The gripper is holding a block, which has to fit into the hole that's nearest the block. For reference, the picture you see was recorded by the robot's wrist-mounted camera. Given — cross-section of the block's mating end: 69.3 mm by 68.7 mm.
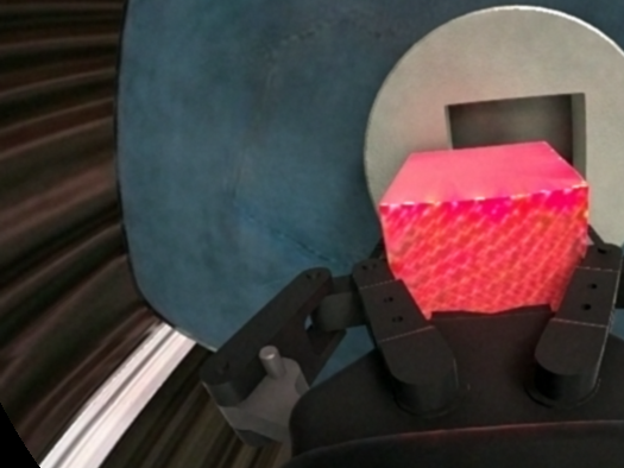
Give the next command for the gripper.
Move the block 24 mm right and 18 mm towards the camera. Then push it straight in.

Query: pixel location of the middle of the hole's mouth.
(520, 168)

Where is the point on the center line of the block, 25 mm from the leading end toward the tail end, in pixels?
(484, 232)

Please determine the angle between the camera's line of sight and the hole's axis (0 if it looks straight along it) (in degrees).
19

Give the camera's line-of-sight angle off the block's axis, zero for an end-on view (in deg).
22

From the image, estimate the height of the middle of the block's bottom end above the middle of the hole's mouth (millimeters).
2

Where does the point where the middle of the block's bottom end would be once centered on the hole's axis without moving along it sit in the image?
(520, 169)

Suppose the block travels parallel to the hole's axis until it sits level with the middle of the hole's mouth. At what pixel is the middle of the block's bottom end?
(482, 210)

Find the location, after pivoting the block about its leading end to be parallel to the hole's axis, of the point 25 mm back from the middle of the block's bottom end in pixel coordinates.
(484, 233)
